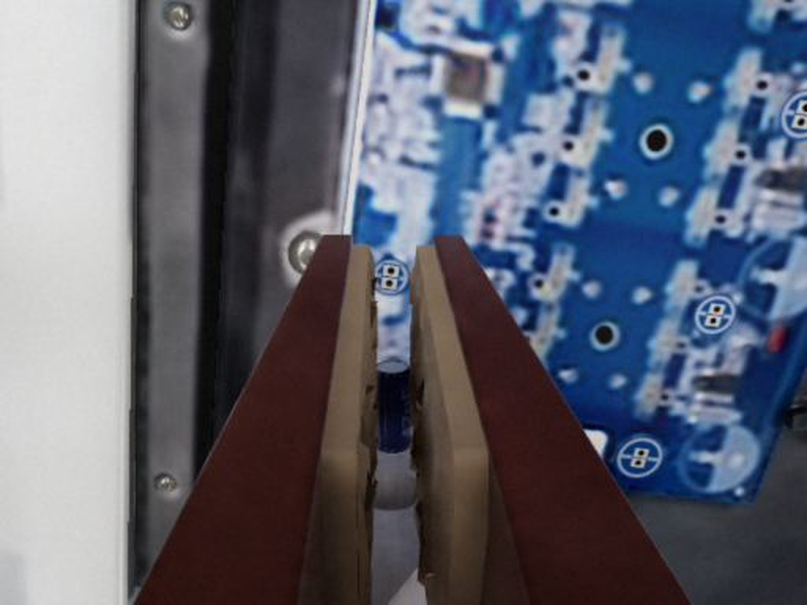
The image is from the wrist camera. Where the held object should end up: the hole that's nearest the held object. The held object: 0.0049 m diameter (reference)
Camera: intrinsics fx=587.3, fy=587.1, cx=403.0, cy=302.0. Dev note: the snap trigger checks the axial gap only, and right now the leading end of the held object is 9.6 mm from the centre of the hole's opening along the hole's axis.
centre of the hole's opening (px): (390, 490)
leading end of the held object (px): (392, 446)
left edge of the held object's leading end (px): (372, 446)
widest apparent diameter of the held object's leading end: 39 px
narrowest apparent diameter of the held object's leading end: 20 px
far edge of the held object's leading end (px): (392, 436)
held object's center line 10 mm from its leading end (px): (392, 373)
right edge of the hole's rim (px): (422, 490)
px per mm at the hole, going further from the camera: 4.4
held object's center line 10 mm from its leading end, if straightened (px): (393, 375)
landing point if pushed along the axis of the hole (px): (391, 509)

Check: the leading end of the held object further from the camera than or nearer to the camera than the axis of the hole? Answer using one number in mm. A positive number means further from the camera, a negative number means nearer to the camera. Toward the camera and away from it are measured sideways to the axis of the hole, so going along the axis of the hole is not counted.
-4

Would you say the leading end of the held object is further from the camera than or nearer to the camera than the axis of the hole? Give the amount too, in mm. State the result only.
nearer, 4 mm

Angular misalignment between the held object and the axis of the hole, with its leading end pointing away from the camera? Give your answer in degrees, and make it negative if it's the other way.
-2
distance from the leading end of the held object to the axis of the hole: 4 mm
